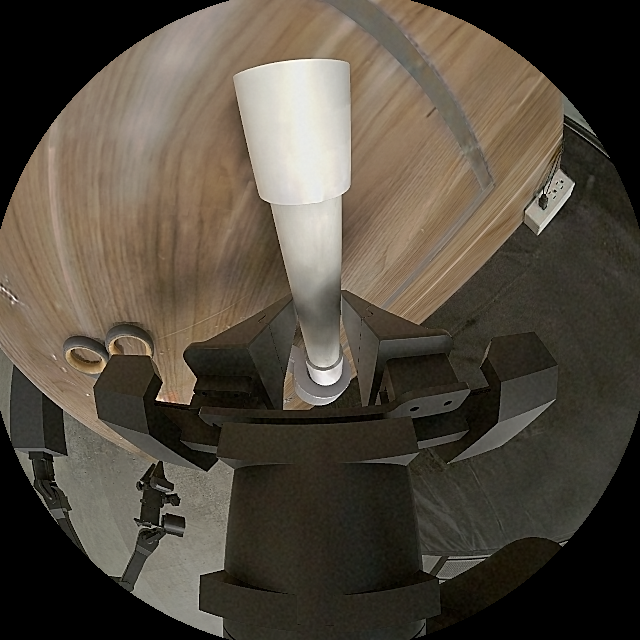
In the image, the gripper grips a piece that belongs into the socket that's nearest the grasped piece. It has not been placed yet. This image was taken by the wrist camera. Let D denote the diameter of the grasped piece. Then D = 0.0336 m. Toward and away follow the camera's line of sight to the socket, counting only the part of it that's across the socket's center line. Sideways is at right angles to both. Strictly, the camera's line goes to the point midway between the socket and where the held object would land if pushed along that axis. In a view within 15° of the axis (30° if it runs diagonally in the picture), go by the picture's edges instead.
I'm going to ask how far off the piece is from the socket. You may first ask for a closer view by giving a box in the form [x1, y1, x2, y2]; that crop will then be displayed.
[270, 300, 390, 420]
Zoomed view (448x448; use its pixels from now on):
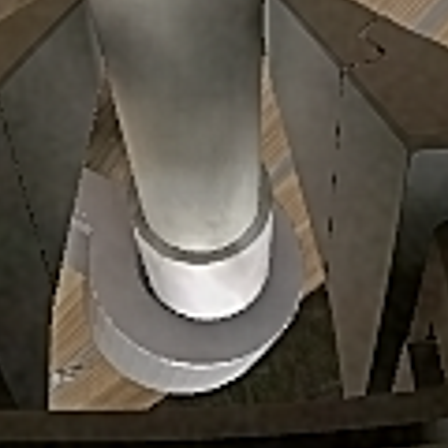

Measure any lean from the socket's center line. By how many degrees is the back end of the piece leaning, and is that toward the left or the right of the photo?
11°, toward the left.

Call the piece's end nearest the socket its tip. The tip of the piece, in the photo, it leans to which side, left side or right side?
right
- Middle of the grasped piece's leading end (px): (207, 261)
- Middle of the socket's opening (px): (198, 259)
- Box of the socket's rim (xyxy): [136, 202, 258, 318]
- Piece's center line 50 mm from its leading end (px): (198, 185)
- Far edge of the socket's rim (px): (222, 208)
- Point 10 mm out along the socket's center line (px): (203, 247)

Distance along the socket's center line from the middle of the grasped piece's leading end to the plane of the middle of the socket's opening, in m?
Can't tell exactly at this size: about 0.0000 to 0.0170 m. A closer look would settle it.
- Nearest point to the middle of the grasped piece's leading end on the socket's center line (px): (200, 255)
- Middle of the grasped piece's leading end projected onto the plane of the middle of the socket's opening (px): (205, 265)
